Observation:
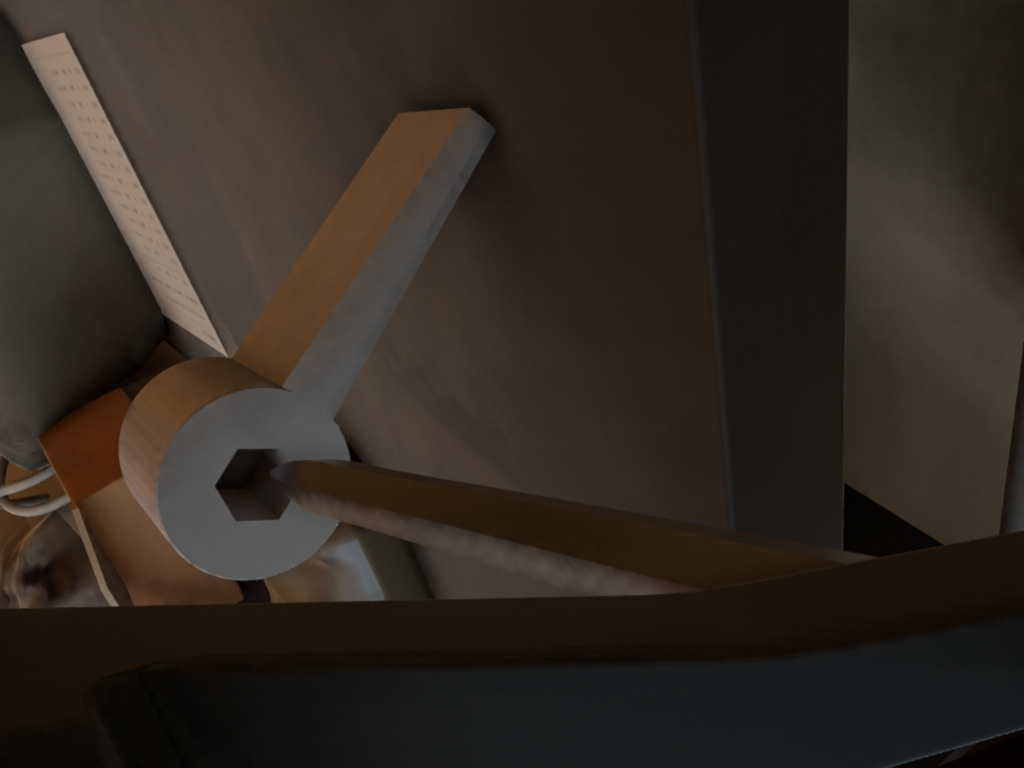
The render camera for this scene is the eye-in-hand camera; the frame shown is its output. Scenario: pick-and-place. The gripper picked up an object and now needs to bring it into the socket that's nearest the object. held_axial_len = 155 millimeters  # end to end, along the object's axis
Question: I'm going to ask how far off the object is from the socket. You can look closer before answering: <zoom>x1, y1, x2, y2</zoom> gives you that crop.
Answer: <zoom>160, 320, 360, 520</zoom>
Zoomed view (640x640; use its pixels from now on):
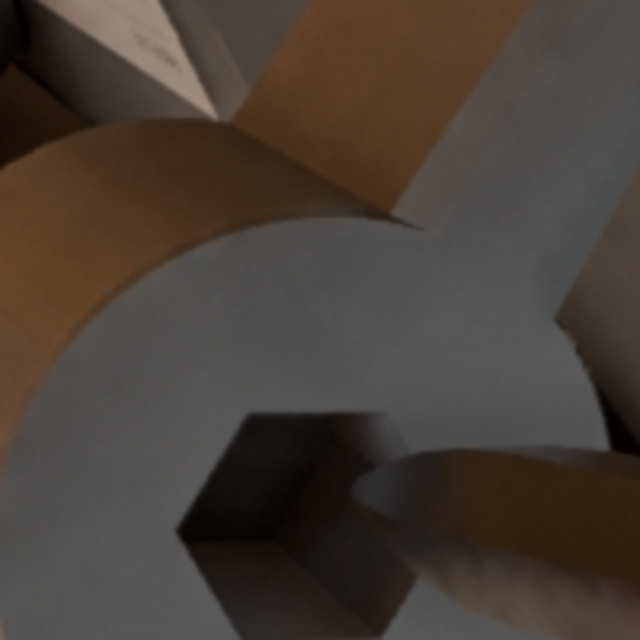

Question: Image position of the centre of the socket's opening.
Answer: (315, 527)

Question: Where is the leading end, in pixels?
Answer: (365, 491)

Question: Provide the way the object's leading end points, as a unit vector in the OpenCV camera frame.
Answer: [-0.53, -0.01, 0.84]

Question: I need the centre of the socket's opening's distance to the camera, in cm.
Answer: 19.0 cm

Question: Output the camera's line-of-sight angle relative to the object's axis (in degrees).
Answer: 21

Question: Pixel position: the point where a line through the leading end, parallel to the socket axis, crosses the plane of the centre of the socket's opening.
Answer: (292, 433)

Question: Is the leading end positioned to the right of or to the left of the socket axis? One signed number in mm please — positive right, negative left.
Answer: -1

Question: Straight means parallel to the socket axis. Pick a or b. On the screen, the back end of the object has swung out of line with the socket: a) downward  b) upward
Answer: b

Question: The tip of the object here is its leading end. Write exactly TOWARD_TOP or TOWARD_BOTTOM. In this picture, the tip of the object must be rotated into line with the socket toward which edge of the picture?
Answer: TOWARD_TOP

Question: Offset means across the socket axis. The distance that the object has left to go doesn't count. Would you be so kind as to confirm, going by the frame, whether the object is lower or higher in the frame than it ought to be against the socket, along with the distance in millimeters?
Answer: Higher, 5 mm

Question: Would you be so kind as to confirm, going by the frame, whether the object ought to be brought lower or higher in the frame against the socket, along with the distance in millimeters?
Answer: Lower, 5 mm
